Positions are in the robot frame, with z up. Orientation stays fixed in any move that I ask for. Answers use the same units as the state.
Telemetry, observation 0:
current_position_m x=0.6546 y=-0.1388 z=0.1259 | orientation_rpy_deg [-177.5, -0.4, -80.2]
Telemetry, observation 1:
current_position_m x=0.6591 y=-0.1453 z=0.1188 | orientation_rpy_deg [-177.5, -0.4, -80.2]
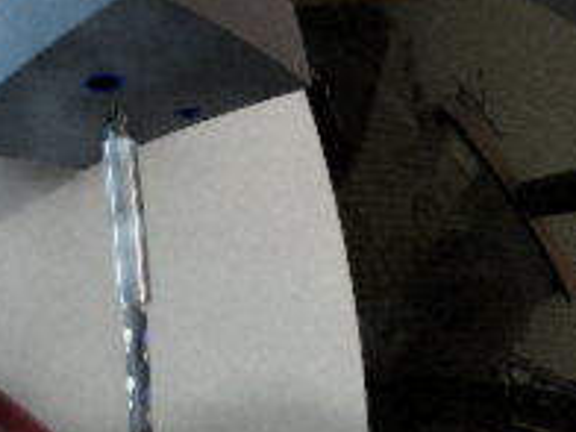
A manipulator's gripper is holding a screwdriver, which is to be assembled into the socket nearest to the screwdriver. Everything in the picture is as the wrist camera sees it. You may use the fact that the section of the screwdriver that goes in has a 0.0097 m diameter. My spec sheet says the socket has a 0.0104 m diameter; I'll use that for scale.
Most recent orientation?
[-177.5, -0.4, -80.2]

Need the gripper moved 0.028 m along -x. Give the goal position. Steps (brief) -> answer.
Now at x=0.6591 y=-0.1453 z=0.1188
Move by x=-0.0280 y=0.0000 z=0.0000
x: 0.6591 - 0.0280 = 0.6311
y: -0.1453 + 0.0000 = -0.1453
z: 0.1188 + 0.0000 = 0.1188
=> x=0.6311 y=-0.1453 z=0.1188
